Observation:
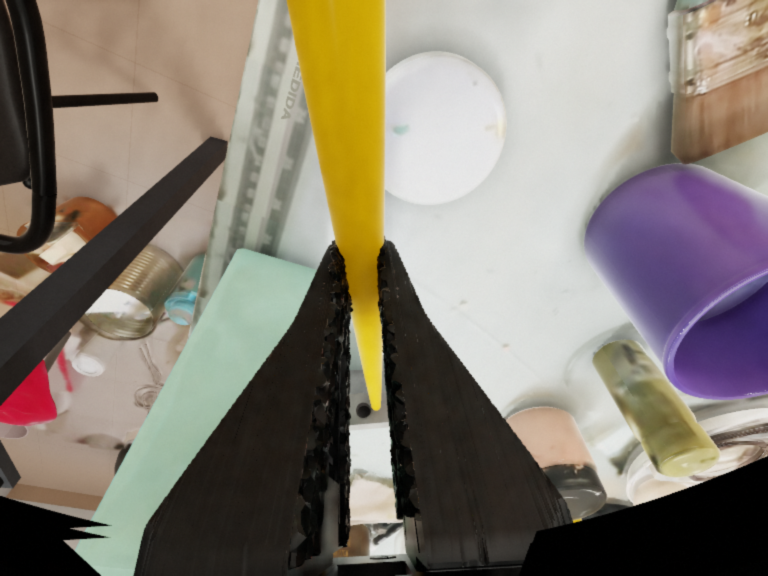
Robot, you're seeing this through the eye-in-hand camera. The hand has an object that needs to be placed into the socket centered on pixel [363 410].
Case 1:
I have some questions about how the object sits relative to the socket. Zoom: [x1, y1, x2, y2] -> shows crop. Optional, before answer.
[310, 350, 410, 450]
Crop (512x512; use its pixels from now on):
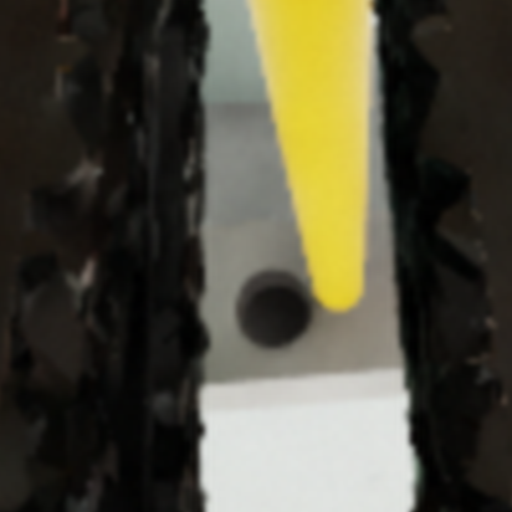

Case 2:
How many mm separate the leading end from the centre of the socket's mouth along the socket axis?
Can't tell exactly from nearly end-on: roughly 0 to 23 mm. A look from the side would settle it.

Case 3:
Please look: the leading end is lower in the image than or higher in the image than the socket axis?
Higher

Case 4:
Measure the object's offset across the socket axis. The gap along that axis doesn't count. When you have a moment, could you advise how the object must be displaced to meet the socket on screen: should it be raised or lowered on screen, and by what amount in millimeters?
Lowered, 2.7 mm

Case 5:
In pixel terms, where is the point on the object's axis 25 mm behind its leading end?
(333, 228)

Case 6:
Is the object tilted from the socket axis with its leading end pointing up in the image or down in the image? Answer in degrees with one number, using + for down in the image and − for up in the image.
6

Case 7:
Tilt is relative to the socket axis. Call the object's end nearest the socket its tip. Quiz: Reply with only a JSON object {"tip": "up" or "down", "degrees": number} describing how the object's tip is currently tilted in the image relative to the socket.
{"tip": "down", "degrees": 6}

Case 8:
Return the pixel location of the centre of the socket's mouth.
(273, 308)

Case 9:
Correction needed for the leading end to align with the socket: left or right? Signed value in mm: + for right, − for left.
-8.1

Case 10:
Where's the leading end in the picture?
(338, 284)

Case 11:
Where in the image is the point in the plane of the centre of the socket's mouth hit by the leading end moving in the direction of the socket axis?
(338, 286)

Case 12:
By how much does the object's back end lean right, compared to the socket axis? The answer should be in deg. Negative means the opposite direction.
-1
